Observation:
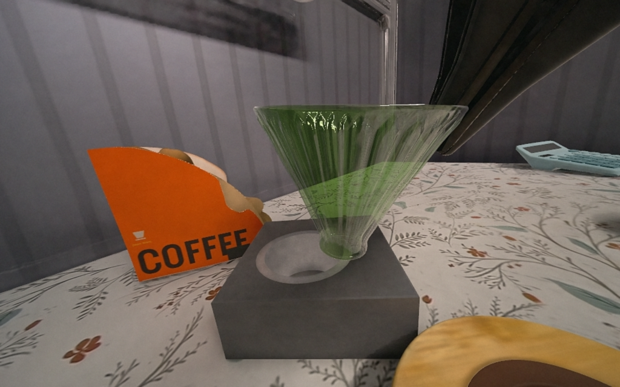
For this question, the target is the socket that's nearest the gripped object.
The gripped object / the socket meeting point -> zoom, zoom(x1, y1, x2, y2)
zoom(200, 60, 520, 380)
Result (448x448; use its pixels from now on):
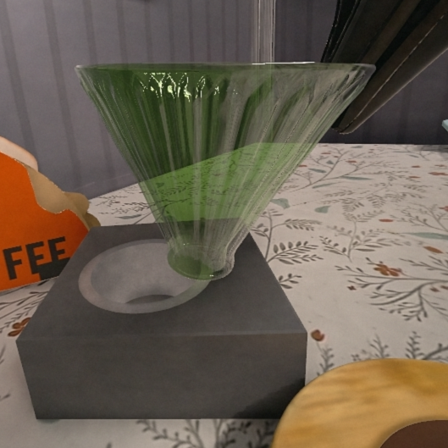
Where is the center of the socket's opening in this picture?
x=145, y=268
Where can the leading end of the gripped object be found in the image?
x=199, y=260
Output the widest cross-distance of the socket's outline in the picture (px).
111 px
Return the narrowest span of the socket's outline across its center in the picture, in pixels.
59 px
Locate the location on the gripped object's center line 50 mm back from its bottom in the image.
x=206, y=153
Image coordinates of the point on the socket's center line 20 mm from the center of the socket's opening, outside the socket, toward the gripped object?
x=141, y=228
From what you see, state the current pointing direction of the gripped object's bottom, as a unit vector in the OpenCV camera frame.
[0.00, 0.93, 0.36]
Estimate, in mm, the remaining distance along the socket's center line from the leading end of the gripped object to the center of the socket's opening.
3.3 mm
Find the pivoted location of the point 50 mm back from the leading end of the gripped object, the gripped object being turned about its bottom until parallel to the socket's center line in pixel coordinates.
x=193, y=151
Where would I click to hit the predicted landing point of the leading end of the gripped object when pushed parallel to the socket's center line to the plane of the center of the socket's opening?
x=200, y=266
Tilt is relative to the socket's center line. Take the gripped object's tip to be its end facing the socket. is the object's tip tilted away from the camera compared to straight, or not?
yes
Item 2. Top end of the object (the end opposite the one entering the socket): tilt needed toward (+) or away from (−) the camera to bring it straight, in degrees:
-5°
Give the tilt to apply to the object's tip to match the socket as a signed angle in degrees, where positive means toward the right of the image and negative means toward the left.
+6°
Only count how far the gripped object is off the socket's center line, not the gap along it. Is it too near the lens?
Yes
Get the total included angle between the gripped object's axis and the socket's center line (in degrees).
8°
